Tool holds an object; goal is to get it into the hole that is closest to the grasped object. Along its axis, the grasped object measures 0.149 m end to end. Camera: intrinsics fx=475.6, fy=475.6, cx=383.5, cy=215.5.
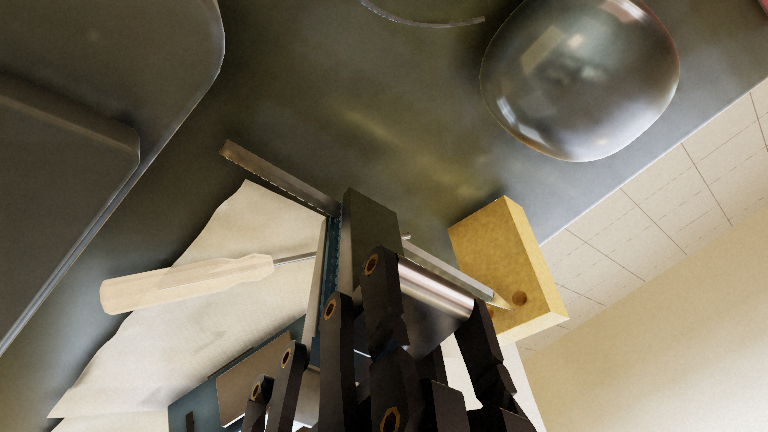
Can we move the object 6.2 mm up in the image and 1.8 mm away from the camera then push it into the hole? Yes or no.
No. Swing the object's back end 8° down in the image and 23° towards the camera, pivoting on its leading end. Then make that move, and guide it straight in.
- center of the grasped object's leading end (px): (514,310)
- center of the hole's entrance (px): (519,298)
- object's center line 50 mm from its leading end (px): (431,264)
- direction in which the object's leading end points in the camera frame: [0.82, 0.47, 0.33]
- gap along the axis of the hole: 4.6 mm
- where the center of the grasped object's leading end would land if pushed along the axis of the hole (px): (518,311)
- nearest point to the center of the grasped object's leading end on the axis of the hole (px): (515,296)
